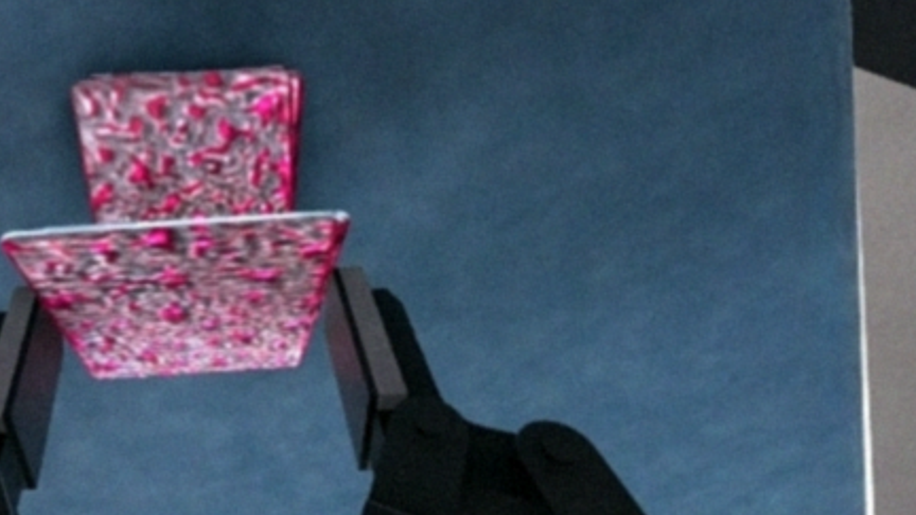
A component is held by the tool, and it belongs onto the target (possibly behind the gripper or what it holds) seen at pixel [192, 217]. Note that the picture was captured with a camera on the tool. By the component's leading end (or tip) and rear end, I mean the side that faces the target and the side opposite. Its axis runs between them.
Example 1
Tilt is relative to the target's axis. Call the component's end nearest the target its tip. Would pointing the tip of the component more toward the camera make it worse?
Yes
